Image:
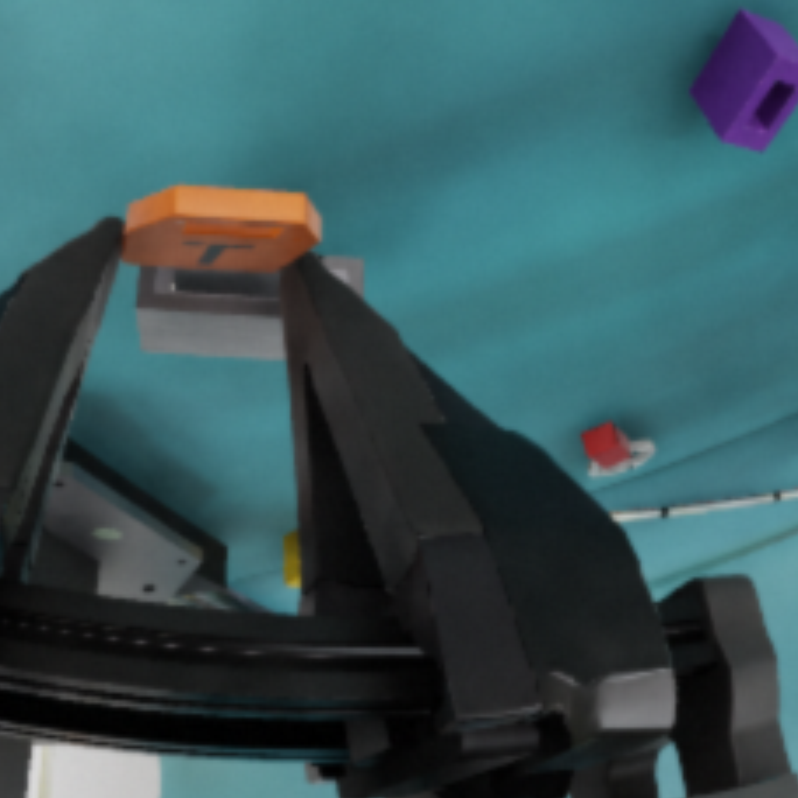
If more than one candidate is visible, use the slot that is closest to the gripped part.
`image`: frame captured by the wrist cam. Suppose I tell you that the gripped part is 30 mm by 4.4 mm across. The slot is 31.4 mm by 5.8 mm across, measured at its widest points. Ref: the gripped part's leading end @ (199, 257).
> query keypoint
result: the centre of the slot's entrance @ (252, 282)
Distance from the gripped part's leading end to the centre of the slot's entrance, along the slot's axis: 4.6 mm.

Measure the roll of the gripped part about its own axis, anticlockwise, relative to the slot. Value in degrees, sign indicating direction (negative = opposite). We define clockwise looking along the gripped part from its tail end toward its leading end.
2

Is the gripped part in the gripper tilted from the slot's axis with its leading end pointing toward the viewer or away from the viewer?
away

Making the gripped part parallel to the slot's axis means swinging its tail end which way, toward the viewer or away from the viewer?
away

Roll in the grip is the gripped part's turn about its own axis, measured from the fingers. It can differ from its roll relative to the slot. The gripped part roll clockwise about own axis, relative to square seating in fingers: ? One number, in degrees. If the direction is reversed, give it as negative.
-6

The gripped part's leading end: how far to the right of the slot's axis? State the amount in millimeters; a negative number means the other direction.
-11.3

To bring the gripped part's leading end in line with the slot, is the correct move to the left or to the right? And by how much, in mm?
right, 11.3 mm

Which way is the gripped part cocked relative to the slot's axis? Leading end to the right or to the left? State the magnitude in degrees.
left, 6 degrees

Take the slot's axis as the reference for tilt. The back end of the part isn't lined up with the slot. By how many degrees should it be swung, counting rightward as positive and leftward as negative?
-6°

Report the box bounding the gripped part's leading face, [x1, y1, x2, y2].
[121, 241, 275, 273]

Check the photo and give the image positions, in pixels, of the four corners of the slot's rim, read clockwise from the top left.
(174, 263), (330, 272), (330, 300), (172, 291)

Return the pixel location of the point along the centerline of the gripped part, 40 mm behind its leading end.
(232, 216)

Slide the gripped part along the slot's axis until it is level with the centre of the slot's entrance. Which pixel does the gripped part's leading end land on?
(198, 264)

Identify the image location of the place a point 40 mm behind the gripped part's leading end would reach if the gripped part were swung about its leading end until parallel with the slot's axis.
(210, 178)

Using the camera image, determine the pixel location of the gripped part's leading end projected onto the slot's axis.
(255, 276)

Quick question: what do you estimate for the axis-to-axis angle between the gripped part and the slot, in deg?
9 degrees
